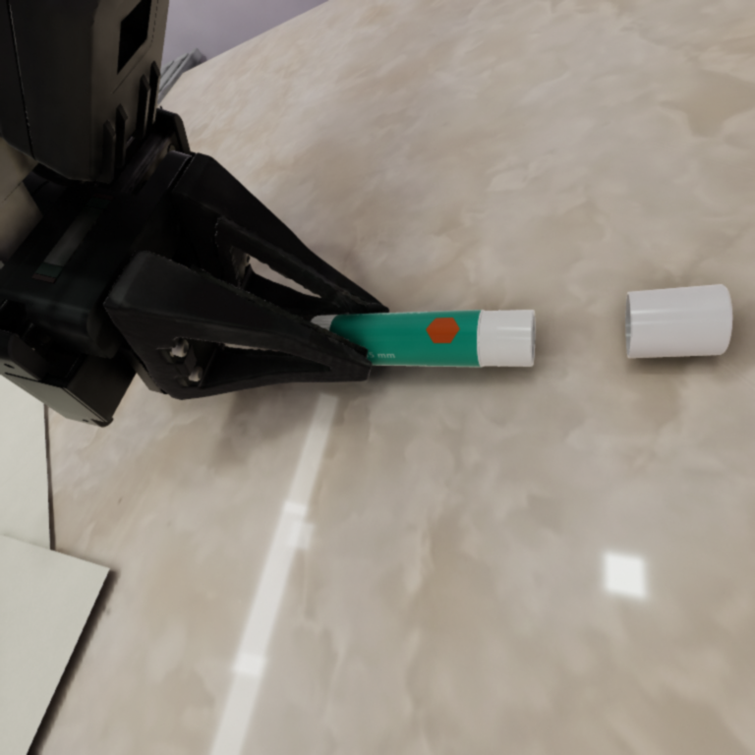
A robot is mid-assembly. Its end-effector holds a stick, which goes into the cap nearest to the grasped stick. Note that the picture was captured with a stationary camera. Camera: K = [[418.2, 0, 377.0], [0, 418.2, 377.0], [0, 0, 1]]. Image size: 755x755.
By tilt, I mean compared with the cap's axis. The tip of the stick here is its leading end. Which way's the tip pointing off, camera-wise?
Away from the camera.
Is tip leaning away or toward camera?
away
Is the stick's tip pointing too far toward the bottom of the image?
Yes
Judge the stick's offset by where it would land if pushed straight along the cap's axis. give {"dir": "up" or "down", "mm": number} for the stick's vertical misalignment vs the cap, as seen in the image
{"dir": "down", "mm": 2}
